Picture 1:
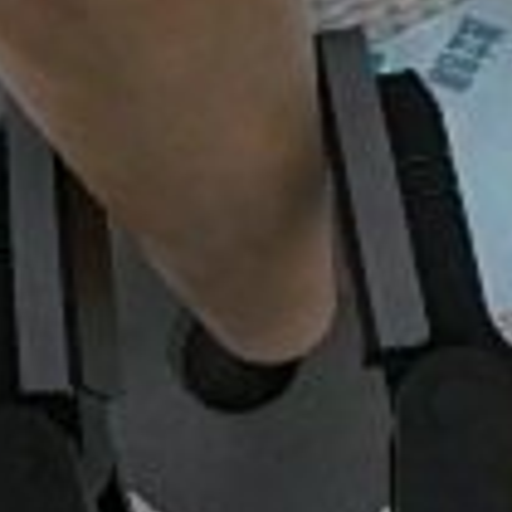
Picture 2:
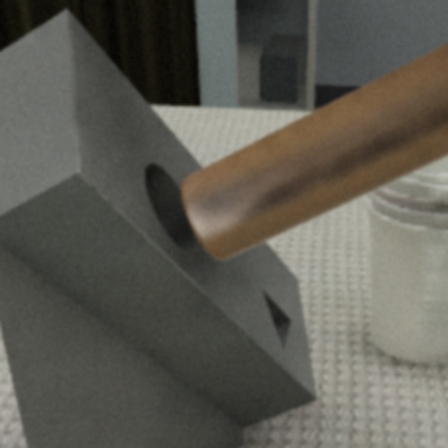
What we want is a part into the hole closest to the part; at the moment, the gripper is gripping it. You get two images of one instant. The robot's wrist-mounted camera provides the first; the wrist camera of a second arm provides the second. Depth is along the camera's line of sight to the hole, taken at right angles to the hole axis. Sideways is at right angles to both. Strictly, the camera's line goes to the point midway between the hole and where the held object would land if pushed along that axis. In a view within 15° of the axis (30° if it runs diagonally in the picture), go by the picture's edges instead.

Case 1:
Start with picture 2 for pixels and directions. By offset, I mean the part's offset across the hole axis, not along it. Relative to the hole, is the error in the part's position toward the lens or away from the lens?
Toward the lens

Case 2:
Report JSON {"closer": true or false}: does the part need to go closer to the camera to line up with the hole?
{"closer": false}

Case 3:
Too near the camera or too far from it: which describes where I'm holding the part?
Too near the camera.

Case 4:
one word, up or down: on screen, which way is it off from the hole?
down
